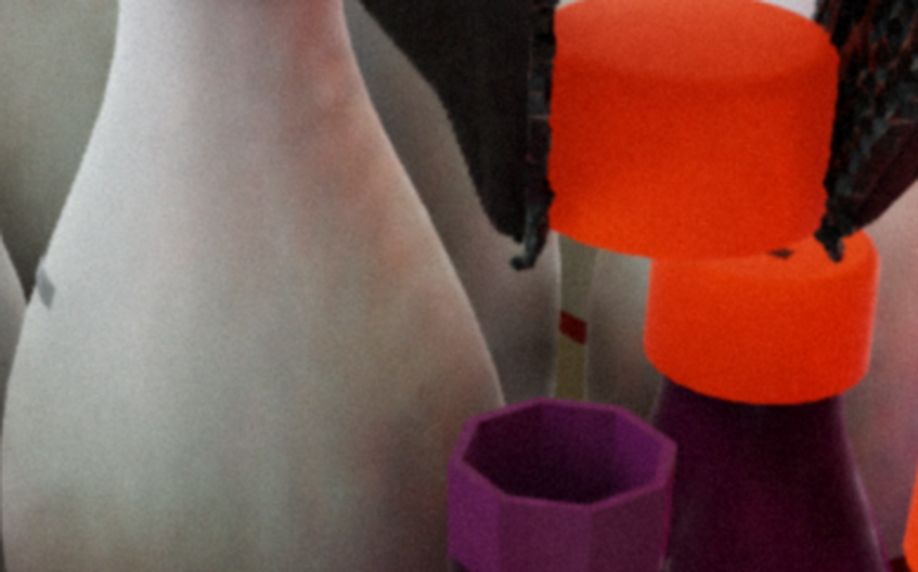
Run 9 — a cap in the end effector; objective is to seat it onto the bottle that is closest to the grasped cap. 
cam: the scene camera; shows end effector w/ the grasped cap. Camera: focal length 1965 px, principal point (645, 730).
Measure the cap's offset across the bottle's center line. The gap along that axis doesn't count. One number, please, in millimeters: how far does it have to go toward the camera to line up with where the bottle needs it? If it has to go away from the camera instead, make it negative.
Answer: -1 mm

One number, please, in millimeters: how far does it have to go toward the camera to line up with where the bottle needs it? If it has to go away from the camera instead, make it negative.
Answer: -1 mm

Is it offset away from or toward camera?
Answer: Toward

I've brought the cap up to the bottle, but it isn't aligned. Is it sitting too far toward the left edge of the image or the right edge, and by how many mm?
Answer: The right edge, 10 mm

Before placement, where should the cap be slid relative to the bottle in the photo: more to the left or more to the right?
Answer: It should be slid more to the left.

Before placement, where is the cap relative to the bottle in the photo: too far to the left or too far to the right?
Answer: It's too far to the right.
